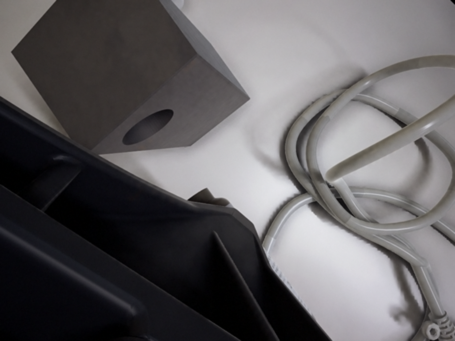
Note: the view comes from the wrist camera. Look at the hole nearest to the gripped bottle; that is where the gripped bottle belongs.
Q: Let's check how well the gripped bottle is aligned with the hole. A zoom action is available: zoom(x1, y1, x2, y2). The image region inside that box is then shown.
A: zoom(80, 100, 250, 270)
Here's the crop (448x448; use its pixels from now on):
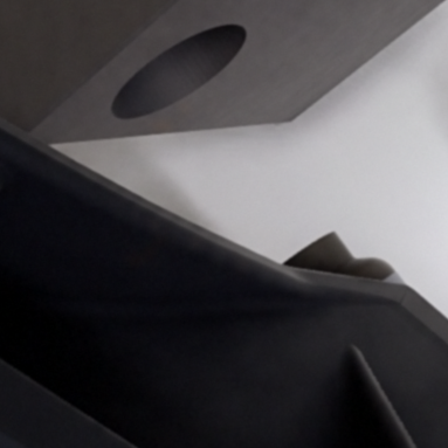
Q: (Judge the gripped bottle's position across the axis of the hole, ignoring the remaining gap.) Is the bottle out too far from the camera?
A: No
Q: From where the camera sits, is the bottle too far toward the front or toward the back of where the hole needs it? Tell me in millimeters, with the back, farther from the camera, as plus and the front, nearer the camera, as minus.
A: -1.6 mm
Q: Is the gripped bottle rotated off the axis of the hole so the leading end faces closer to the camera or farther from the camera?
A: Farther
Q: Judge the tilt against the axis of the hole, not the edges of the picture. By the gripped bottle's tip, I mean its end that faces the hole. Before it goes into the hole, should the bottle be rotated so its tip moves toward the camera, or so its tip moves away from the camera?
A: It should be rotated so its tip moves toward the camera.
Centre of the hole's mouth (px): [181, 73]
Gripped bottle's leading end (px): [294, 261]
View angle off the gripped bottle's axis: 84°
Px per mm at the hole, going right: 6.2
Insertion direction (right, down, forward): [-0.58, -0.81, 0.04]
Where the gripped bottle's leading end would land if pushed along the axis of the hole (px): [166, 79]
